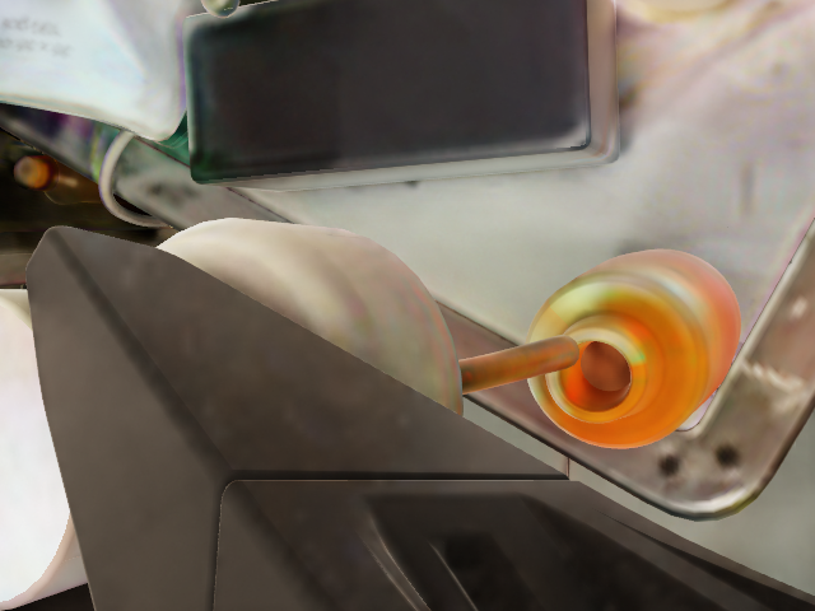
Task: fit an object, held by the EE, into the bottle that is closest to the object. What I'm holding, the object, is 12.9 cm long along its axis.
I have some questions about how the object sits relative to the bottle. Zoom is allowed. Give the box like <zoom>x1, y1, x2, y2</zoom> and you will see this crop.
<zoom>490, 270, 690, 470</zoom>
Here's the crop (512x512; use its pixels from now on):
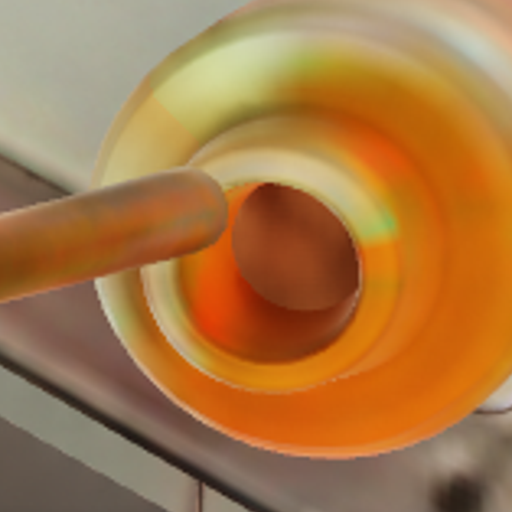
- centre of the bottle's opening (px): (265, 271)
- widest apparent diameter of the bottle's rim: 186 px
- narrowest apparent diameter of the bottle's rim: 173 px
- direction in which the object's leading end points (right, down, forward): [0.49, 0.00, 0.87]
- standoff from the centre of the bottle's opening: 4.3 mm
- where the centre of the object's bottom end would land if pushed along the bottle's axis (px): (204, 202)
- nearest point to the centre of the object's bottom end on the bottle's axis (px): (254, 280)
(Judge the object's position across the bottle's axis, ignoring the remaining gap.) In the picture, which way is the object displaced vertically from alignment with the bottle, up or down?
Up
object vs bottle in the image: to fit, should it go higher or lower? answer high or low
low
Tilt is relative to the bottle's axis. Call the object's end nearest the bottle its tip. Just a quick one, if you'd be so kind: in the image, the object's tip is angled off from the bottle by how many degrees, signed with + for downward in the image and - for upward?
+4.9°
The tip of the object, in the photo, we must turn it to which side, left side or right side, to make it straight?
left
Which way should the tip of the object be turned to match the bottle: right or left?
Left
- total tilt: 7.3°
